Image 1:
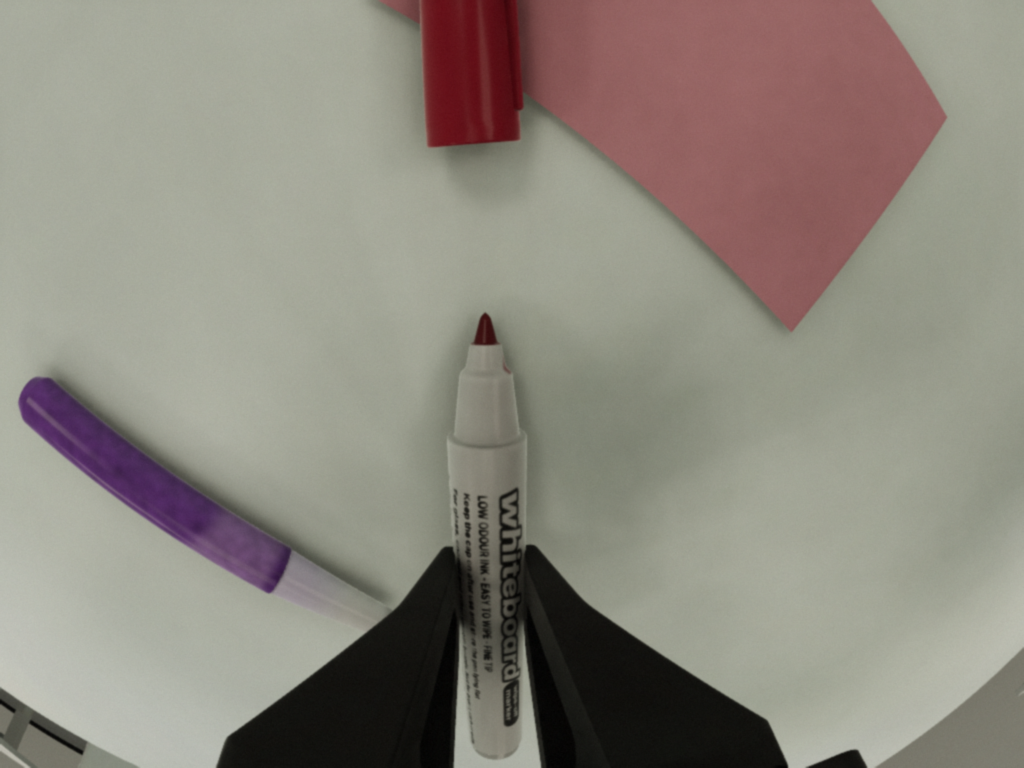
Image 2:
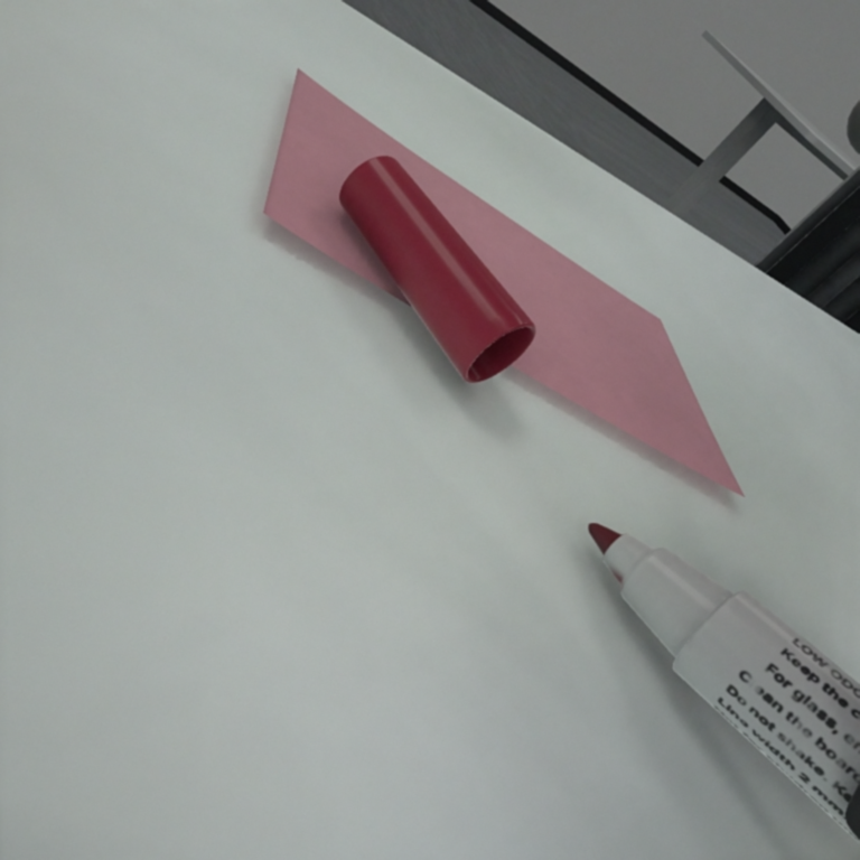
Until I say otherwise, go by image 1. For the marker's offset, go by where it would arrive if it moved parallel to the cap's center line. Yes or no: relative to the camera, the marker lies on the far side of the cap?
Yes

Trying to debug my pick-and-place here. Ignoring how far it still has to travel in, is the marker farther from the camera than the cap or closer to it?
Farther

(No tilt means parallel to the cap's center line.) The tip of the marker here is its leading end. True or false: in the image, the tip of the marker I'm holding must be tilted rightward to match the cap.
False

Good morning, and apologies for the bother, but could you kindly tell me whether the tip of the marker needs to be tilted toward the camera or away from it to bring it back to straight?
Toward

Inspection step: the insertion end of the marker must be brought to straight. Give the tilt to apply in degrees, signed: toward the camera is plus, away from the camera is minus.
15°
